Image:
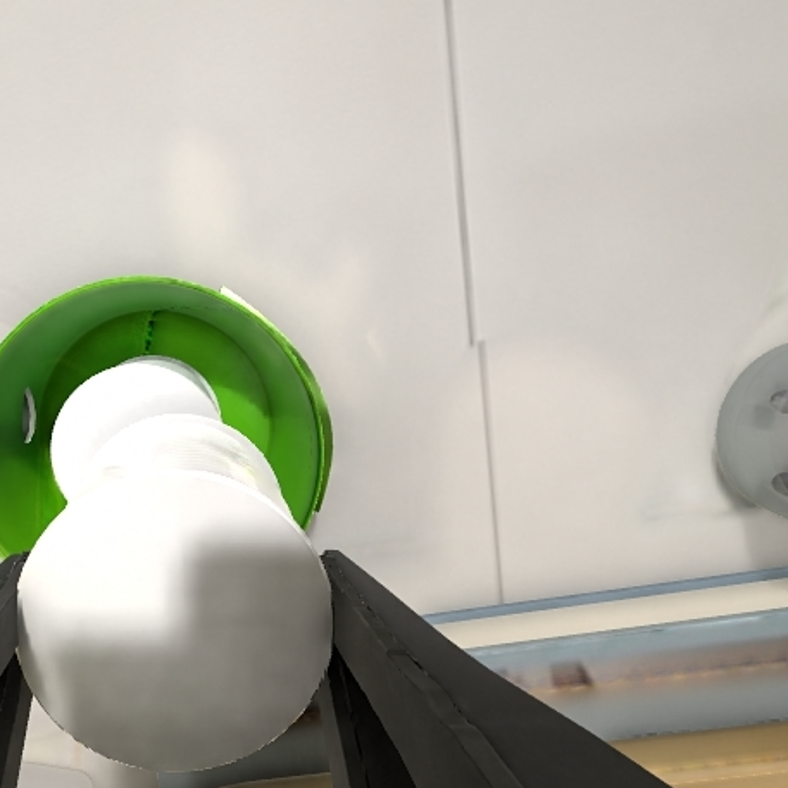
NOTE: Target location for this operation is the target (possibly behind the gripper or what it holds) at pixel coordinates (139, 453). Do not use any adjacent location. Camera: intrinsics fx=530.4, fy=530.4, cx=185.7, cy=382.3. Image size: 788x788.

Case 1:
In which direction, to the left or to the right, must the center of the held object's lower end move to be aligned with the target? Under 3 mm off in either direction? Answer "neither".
left
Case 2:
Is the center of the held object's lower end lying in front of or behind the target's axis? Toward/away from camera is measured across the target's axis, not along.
behind
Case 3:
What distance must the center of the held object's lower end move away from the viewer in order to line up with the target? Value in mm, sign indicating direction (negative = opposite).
-6.4
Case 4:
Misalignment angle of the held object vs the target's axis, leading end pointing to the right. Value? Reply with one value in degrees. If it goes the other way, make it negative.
-1.3
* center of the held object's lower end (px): (179,514)
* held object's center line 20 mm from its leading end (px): (177,552)
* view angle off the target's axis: 14.8°
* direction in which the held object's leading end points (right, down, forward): [0.00, -0.13, 0.99]
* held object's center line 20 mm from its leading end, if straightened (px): (175,550)
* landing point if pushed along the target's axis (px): (181,487)
